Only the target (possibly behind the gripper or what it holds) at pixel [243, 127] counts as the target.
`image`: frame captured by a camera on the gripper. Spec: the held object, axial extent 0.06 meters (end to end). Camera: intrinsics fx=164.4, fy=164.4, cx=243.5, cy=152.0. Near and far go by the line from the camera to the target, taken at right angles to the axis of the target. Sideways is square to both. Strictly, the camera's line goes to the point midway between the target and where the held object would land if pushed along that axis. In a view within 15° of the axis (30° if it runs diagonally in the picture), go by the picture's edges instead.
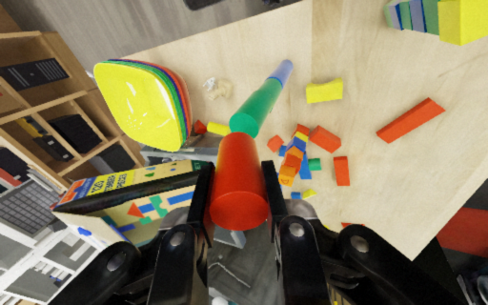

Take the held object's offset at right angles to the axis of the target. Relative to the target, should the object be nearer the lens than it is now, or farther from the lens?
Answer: Farther
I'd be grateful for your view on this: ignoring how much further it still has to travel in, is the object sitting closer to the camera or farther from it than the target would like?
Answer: closer
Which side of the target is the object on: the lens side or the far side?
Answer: the lens side
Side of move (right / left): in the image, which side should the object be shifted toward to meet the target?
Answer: Left
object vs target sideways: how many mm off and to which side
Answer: 5.9 mm, right
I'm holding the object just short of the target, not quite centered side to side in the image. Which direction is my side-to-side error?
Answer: Rightward.
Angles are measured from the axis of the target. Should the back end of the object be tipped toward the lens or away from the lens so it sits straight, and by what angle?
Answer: Away from the lens, 18.0°
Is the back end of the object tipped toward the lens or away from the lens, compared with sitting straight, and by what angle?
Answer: Toward the lens, 18.0°
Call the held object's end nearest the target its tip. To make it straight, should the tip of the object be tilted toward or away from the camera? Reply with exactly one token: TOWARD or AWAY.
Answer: TOWARD
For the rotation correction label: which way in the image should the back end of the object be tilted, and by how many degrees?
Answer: Left, 16.2°
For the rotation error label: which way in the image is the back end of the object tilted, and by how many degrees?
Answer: Right, 16.2°
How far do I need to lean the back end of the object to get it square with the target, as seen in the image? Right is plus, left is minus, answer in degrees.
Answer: -16.2°
